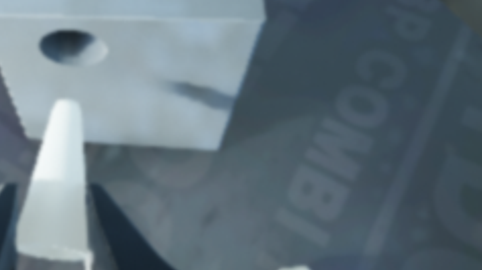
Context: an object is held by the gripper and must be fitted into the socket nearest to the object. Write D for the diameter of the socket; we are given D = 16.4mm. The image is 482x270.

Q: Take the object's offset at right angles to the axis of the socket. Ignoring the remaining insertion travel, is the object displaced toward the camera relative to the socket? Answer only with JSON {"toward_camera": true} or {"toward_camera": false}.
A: {"toward_camera": false}
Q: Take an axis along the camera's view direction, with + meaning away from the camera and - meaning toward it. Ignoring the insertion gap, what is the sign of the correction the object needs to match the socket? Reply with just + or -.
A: -
